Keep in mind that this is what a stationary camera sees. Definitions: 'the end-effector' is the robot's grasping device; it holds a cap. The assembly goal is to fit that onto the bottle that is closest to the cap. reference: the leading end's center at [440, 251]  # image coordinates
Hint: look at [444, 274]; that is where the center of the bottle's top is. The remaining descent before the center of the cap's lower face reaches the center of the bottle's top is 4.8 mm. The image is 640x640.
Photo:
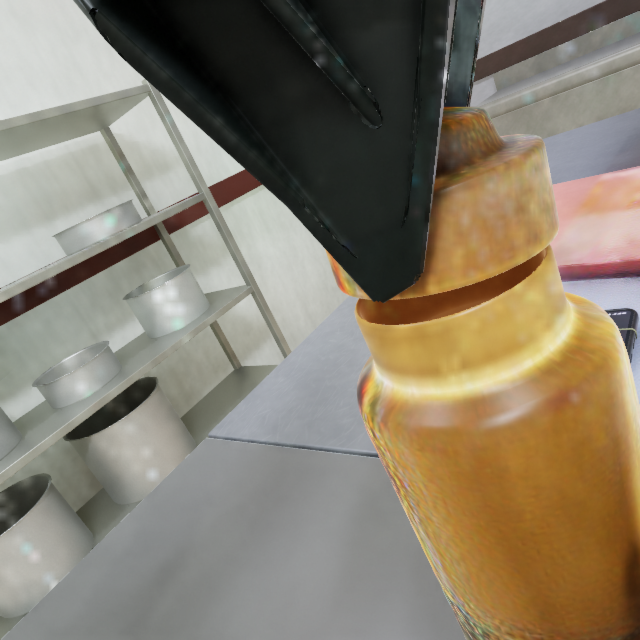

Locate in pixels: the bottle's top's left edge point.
[352, 307]

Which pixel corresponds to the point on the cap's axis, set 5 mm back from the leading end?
[435, 233]

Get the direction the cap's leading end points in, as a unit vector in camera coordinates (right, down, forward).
[0.33, 0.87, 0.36]

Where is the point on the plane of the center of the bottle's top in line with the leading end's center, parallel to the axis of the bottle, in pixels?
[445, 267]

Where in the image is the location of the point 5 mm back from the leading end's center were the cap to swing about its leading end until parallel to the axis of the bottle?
[434, 234]

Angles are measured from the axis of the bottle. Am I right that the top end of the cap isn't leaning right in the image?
No

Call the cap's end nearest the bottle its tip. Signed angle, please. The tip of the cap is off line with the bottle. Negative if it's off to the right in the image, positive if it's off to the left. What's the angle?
5°

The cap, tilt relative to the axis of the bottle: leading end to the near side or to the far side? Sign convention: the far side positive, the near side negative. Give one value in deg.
0

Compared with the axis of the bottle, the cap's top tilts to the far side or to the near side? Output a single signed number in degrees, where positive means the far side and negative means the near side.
0

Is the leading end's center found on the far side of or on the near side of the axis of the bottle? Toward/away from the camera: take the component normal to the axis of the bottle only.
far side

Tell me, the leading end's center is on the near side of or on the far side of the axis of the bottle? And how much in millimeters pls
far side, 4.9 mm
